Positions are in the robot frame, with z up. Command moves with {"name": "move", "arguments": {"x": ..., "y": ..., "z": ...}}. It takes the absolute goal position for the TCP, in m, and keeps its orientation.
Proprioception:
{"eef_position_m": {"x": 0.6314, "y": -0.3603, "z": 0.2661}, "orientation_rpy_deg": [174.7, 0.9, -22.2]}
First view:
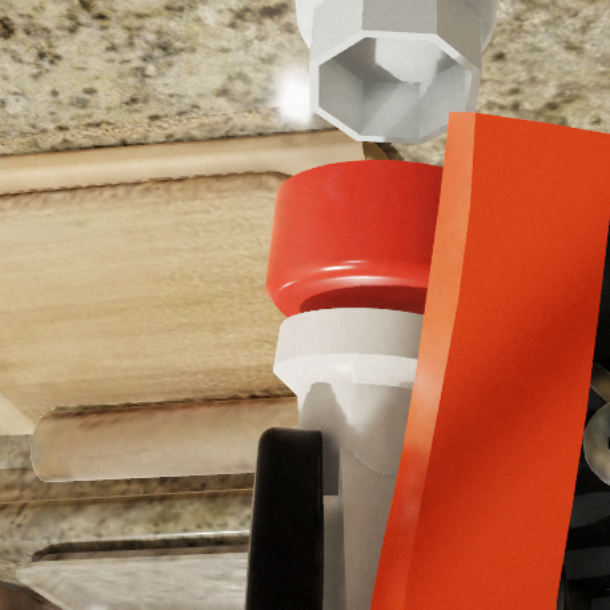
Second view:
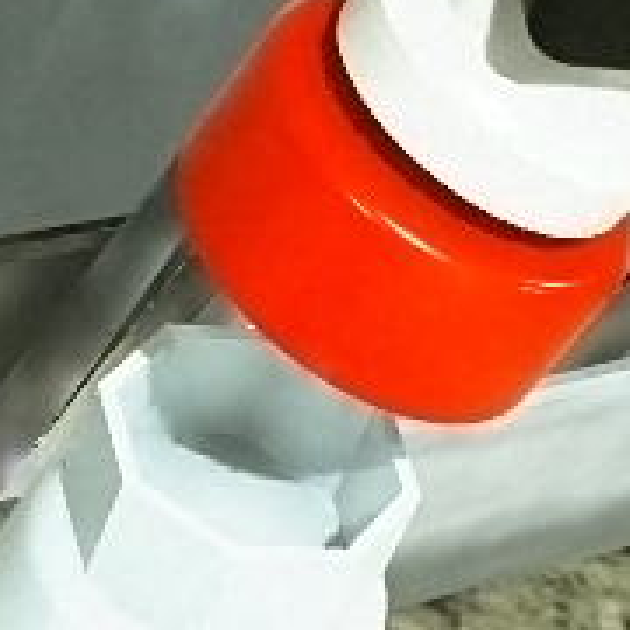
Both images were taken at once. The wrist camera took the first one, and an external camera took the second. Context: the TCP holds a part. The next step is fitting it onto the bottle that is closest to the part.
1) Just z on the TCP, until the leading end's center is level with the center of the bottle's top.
{"name": "move", "arguments": {"x": 0.6314, "y": -0.3603, "z": 0.2458}}
